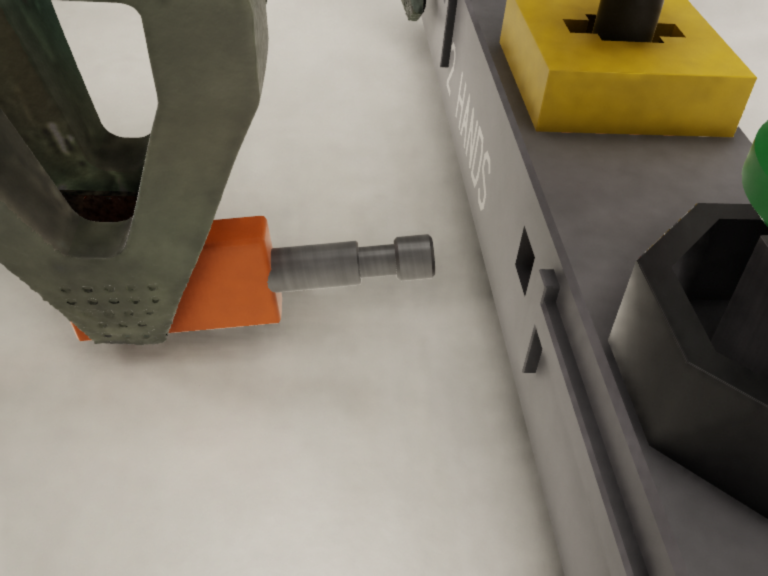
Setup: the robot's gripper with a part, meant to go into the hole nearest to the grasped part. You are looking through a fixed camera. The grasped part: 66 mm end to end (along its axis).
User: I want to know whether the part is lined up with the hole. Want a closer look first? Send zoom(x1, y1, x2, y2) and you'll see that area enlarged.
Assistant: zoom(250, 70, 620, 440)
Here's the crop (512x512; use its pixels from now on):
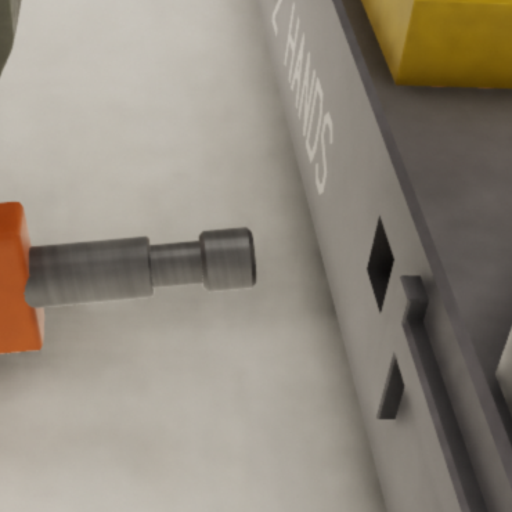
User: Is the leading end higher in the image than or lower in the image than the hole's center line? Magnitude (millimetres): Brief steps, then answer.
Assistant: Leading end at (253, 257), hole at (380, 264)
Gap along the axis ≈ 17.1 mm
Pushed straight in, it lands at (383, 258)
Its miss has a component of 6.3 px toward the top of the picture
Scale that way ≈ 7.62 px/mm
Offset = 6.3 / 7.62 = 0.8 mm
Answer: 0.8 mm higher
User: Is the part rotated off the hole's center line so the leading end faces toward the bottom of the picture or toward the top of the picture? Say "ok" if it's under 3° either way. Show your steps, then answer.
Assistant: Leading end at (253, 257)
30 mm back along its center line: (22, 278)
If it were straight, that would be at (19, 255)
The difference has a component of 23.0 px toward the bottom of the picture
At about 7.82 px/mm, that's 23.0 / 7.82 = 2.9 mm
Its back end leans asin(2.9 / 30) = 6° that way, so its leading end points toward the top of the picture
Answer: up
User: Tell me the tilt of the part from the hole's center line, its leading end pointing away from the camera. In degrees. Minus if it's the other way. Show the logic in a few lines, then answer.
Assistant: If it were straight, the part would be seen about 81° from end-on
It's seen about 86° from end-on
Its back end leans 86 - 81 = 5° further from the camera, so its leading end points nearer to the camera
Answer: -5
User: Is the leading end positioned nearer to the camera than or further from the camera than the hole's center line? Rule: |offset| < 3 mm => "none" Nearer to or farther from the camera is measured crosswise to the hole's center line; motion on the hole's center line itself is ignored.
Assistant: none
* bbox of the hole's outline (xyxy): [367, 214, 394, 315]
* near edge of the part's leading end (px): (255, 257)
